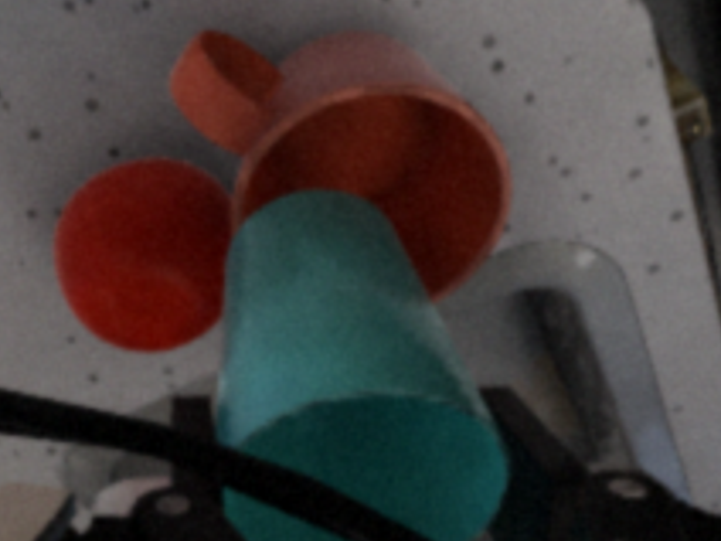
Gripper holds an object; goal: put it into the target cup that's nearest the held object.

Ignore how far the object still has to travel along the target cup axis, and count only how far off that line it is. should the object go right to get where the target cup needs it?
yes
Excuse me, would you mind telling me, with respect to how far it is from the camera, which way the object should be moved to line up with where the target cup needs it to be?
Nearer the camera
